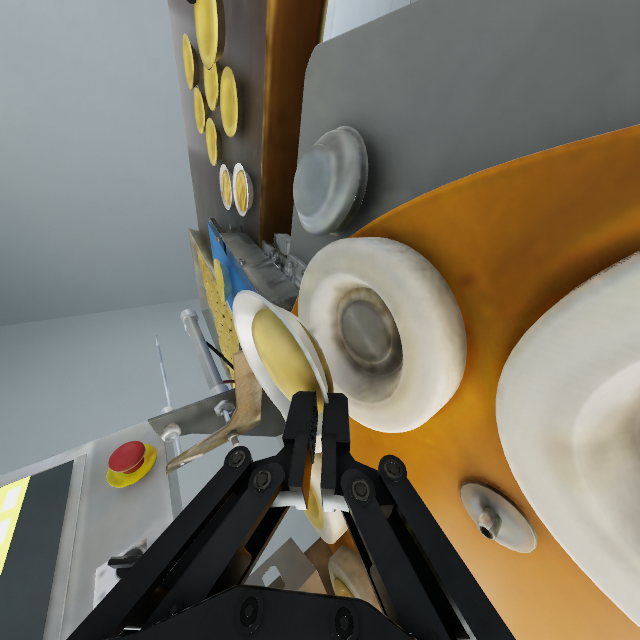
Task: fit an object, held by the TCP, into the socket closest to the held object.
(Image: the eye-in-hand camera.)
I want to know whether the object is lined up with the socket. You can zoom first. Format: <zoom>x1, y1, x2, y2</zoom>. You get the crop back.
<zoom>260, 200, 510, 450</zoom>
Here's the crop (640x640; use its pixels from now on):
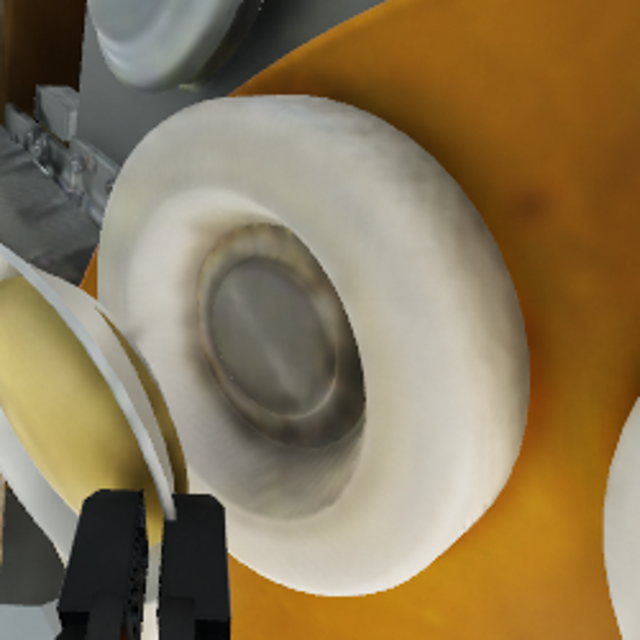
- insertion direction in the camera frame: [0.81, -0.21, 0.54]
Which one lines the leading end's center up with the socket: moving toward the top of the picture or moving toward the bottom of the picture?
down
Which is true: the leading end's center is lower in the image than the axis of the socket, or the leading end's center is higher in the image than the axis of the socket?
higher
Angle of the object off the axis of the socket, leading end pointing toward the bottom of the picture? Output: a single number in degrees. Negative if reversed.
-12
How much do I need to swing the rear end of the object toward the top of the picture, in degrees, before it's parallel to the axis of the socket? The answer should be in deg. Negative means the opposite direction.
12
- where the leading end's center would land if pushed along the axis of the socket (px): (195, 353)
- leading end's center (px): (93, 388)
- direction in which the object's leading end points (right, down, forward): [0.72, -0.40, 0.57]
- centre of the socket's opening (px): (220, 359)
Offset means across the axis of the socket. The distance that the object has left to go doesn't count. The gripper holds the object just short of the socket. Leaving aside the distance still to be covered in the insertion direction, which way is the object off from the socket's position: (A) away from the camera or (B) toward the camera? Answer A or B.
A
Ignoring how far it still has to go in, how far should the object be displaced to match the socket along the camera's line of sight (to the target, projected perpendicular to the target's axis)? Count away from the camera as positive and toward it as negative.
-8 mm
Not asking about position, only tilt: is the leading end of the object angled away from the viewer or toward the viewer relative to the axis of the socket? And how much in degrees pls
away, 1°
